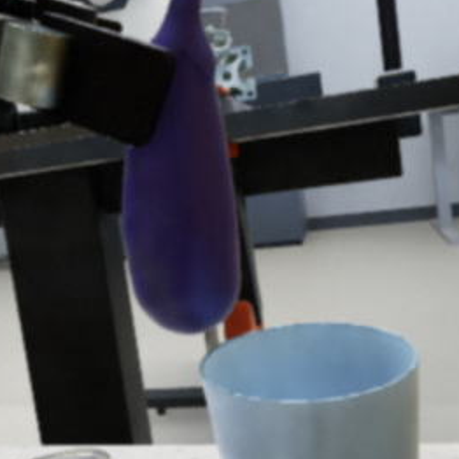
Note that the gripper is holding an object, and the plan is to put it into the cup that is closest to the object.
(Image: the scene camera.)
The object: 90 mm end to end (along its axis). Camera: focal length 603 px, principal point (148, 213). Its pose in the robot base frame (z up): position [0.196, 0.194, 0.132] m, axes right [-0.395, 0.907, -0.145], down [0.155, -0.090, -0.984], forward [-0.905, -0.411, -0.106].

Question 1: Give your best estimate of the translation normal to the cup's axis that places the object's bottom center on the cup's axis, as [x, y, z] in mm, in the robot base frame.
[14.2, 32.0, 0.0]

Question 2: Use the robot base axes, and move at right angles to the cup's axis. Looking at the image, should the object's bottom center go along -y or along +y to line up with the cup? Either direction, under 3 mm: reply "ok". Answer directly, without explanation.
+y

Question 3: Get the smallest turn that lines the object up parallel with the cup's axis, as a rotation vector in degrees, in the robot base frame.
[5, 0, 0]

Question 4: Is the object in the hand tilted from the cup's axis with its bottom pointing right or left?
Left

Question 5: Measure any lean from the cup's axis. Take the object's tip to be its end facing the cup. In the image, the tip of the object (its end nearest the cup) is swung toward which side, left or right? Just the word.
left

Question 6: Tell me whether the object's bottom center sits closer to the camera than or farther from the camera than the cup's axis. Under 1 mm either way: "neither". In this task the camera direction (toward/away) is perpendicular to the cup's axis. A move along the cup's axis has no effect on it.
Farther

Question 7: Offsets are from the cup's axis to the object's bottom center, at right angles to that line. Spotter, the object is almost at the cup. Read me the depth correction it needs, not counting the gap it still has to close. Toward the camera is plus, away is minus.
+23.0 mm

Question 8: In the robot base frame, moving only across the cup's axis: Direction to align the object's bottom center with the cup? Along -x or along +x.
+x

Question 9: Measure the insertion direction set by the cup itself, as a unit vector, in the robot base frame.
[0.00, 0.00, -1.00]

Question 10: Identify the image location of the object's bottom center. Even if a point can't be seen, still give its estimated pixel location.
(192, 331)

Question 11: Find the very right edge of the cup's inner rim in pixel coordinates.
(409, 345)

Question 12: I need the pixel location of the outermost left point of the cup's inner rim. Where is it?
(202, 366)

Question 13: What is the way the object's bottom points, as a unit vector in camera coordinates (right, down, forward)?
[0.07, 0.99, 0.13]

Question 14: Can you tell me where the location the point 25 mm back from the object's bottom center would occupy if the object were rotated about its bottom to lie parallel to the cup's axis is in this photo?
(179, 241)

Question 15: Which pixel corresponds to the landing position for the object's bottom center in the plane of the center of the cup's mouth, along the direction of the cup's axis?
(192, 335)
